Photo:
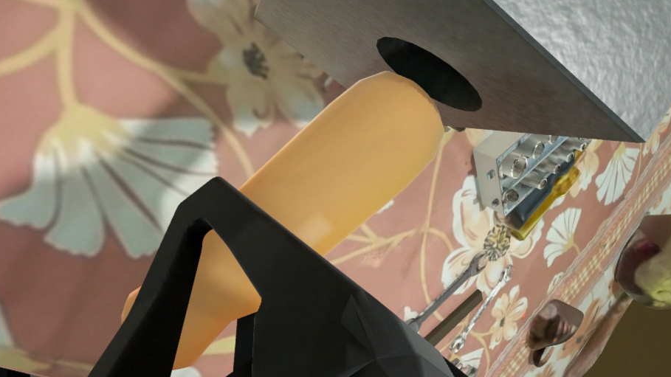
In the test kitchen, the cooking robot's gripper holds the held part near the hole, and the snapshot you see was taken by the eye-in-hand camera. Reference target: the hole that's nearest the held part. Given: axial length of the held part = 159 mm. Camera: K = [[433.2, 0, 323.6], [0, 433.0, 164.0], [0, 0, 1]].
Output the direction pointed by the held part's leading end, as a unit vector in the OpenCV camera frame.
[0.74, -0.67, -0.01]

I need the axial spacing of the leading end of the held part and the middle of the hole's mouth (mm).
8

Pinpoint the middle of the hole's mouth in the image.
[427, 76]

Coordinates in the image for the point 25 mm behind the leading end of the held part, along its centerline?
[350, 161]

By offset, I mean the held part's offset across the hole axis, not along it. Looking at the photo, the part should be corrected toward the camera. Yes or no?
No

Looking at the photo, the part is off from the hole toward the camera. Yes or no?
Yes

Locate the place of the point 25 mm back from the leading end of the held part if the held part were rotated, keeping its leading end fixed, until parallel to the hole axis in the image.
[367, 175]

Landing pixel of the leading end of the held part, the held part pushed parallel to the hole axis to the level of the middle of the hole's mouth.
[438, 71]

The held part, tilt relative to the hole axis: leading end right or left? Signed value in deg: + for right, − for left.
+13

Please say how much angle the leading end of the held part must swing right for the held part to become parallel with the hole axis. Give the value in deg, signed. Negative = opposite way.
-13

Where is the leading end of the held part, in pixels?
[421, 96]
